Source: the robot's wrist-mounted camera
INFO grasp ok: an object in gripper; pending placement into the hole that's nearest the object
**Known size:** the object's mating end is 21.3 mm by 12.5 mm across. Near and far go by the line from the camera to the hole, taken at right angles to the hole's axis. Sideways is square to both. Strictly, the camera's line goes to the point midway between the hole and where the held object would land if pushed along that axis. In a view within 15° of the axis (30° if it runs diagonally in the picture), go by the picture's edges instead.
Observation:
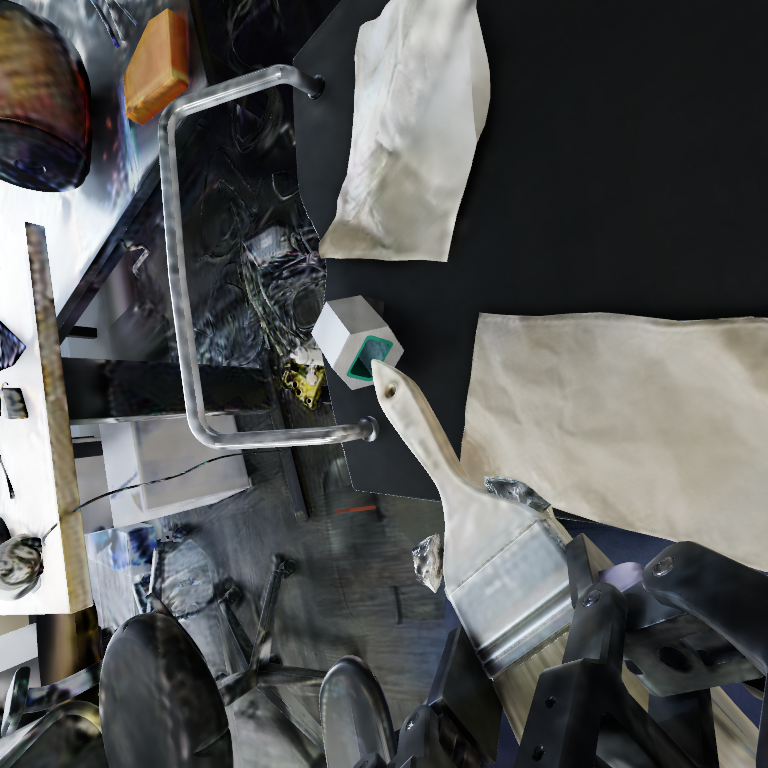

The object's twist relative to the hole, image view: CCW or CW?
CW
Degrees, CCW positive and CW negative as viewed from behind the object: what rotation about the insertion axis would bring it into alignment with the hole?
10°
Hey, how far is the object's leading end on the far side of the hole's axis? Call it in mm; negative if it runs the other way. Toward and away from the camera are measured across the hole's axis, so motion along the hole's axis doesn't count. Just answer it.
-4.2
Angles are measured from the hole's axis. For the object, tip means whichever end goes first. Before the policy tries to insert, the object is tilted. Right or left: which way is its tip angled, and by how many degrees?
Right, 3 degrees
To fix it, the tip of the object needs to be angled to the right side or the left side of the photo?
It needs to be angled to the left side.
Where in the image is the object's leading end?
(378,362)
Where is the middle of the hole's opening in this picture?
(369,359)
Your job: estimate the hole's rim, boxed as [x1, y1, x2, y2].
[349, 338, 390, 378]
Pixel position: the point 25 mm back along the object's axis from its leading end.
(395,388)
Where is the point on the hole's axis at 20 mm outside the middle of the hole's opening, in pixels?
(383,377)
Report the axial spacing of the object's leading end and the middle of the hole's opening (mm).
12.1
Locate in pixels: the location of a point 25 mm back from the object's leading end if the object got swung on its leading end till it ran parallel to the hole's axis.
(397,387)
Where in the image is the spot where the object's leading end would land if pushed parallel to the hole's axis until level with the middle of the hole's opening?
(370,352)
